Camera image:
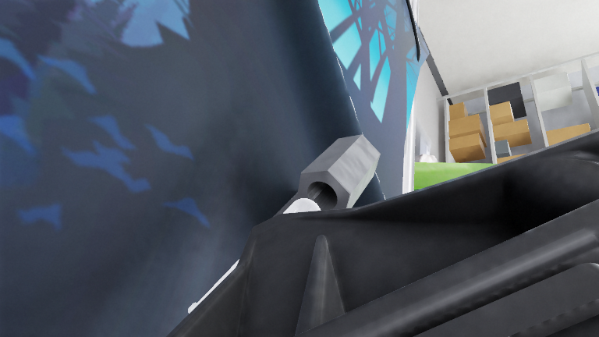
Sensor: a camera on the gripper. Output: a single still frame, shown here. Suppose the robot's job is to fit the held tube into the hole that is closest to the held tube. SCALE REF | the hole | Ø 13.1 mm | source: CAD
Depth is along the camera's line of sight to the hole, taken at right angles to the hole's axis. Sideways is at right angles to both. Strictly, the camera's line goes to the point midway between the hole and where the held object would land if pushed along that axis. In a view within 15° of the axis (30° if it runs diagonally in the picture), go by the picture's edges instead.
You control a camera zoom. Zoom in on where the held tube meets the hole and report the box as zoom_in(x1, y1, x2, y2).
zoom_in(280, 150, 380, 250)
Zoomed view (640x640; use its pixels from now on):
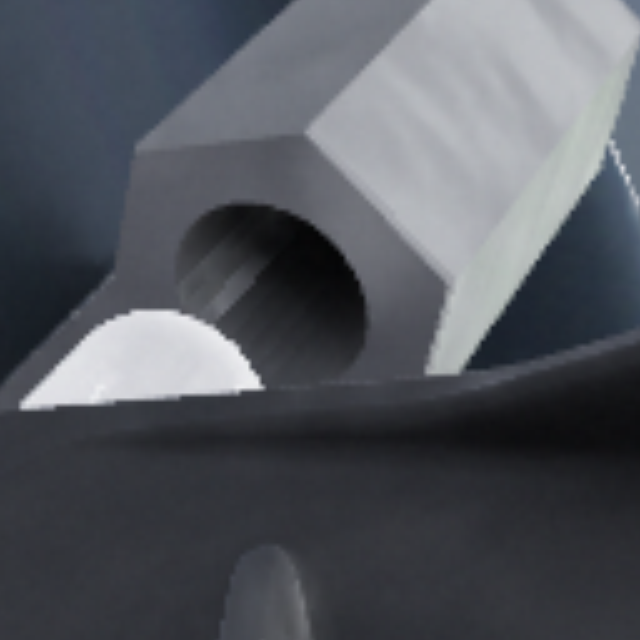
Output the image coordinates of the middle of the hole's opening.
(269, 297)
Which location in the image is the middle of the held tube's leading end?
(215, 356)
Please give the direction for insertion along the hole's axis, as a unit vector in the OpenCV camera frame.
[0.48, -0.42, 0.77]
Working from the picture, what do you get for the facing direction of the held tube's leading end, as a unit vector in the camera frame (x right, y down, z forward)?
[0.59, -0.57, 0.58]
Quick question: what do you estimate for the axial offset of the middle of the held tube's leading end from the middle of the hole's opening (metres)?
0.008 m
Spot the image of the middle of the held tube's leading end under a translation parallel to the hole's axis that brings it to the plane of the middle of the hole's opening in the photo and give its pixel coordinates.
(277, 286)
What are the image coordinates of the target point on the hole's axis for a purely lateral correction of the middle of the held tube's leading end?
(208, 367)
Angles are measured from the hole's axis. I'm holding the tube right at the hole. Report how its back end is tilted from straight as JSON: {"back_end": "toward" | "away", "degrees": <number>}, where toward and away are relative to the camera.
{"back_end": "away", "degrees": 15}
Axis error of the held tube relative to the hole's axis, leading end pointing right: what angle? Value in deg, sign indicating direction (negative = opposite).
+1
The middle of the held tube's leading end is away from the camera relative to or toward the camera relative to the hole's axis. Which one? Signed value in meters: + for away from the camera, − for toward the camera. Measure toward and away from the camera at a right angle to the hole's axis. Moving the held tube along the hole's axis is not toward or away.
-0.001
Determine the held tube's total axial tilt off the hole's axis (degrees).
15°
